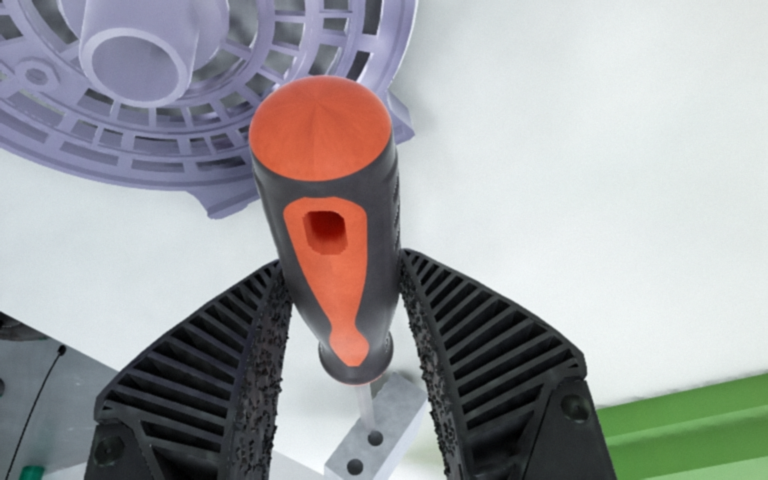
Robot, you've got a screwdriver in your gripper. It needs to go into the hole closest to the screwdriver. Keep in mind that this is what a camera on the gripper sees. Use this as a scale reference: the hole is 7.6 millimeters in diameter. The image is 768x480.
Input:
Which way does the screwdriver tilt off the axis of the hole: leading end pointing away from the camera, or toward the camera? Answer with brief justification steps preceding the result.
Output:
Leading end at (369, 431)
50 mm back along its center line: (364, 397)
If it were straight, that would be at (377, 380)
The difference has a component of 17.4 px toward the camera
At about 2.37 px/mm, that's 17.4 / 2.37 = 7.3 mm
Its rear end leans asin(7.3 / 50) = 8° that way, so its leading end points away from the camera
Answer: away
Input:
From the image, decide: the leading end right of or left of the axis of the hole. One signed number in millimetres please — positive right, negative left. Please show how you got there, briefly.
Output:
Leading end at (369, 431), hole at (375, 438)
Gap along the axis ≈ 8.0 mm
Pushed straight in, it lands at (368, 438)
Its miss has a component of 6.7 px left
Scale that way ≈ 2.1 px/mm
Offset = 6.7 / 2.1 = 3.2 mm
Answer: -3.2
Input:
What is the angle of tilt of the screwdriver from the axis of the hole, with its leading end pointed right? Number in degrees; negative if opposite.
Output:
5
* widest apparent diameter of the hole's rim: 16 px
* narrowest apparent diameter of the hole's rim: 15 px
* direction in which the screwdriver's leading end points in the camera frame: [0.02, 0.57, 0.82]
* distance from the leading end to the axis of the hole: 3.2 mm
